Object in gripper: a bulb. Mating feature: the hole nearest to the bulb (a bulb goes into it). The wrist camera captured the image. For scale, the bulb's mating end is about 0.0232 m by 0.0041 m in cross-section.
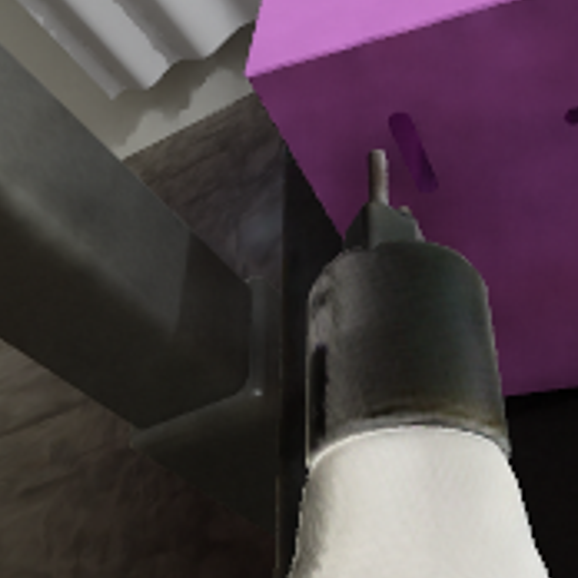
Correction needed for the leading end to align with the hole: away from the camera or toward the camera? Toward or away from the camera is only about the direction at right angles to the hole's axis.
toward
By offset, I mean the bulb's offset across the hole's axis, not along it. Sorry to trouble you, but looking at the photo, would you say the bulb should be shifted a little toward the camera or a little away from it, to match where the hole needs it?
toward
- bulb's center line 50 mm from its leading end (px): (404, 394)
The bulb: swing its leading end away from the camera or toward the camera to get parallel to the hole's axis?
away
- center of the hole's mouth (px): (414, 154)
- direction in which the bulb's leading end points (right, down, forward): [-0.03, -0.79, 0.61]
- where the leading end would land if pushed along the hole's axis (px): (390, 172)
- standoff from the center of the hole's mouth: 3.5 mm
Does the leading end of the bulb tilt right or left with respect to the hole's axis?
left
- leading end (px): (390, 183)
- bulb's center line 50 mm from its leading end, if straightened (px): (381, 389)
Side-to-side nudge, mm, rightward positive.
4.9 mm
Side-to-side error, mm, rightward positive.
-4.9 mm
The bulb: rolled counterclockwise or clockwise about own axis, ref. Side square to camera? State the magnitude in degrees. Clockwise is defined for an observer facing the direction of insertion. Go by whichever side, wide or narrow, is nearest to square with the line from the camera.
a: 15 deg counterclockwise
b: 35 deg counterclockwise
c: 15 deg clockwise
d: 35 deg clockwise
a
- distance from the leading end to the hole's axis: 7.3 mm
